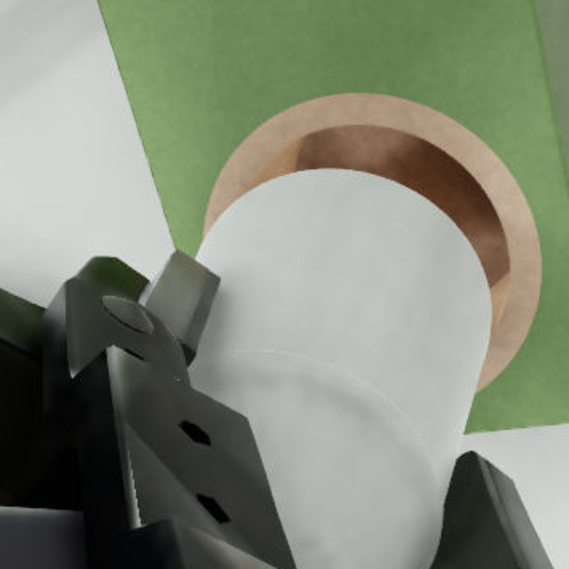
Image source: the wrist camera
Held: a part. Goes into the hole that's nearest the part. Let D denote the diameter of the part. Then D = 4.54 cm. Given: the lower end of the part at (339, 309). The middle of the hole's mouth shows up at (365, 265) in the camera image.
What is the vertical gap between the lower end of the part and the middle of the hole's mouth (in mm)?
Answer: 18
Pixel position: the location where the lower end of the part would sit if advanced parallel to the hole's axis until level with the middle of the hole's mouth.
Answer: (366, 268)
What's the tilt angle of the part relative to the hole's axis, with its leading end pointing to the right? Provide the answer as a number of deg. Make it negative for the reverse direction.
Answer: -5
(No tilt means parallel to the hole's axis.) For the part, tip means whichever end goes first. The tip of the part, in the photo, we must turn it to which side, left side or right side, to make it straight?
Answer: right
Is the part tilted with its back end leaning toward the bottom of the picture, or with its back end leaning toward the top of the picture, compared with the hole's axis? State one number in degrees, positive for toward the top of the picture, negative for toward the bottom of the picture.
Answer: -5
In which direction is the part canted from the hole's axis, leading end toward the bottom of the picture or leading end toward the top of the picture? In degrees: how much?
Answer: 5 degrees up
